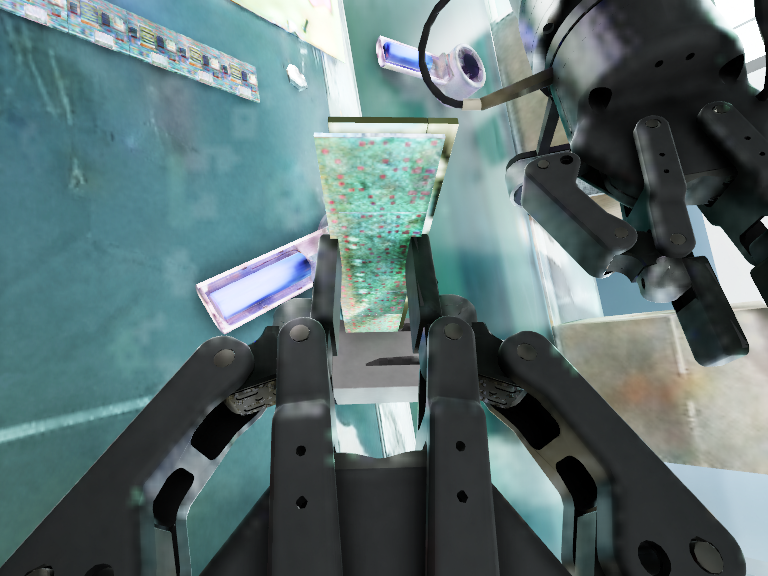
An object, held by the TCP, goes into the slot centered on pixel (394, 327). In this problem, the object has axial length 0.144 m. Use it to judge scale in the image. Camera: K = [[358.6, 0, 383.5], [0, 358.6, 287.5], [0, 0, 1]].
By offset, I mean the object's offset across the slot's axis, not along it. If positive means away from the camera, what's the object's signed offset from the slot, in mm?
-3 mm
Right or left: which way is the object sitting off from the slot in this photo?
left
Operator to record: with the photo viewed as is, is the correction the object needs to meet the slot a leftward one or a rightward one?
Rightward
